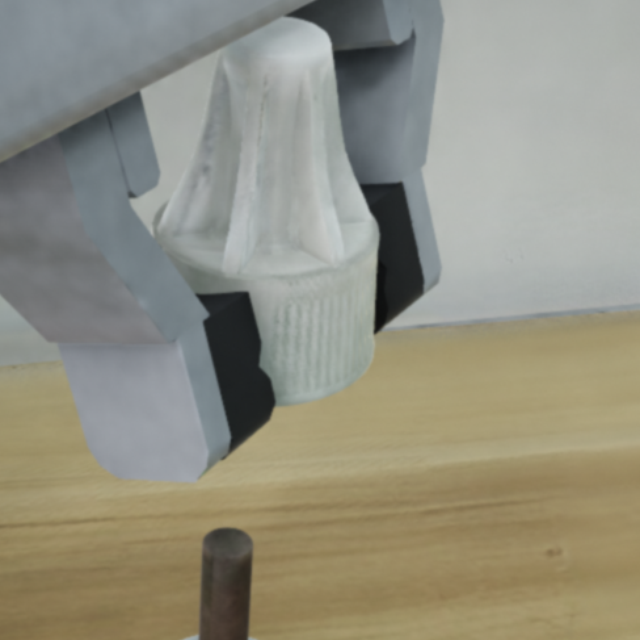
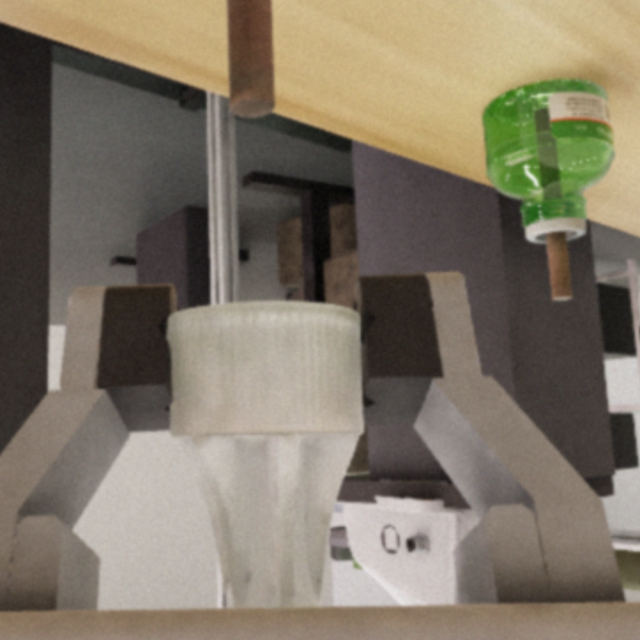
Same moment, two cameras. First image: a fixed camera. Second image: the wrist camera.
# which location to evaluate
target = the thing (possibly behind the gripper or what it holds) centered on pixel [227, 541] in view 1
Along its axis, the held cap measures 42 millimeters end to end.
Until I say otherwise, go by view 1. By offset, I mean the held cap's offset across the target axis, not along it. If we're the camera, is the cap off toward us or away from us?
toward us

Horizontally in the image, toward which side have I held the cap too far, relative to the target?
The right.
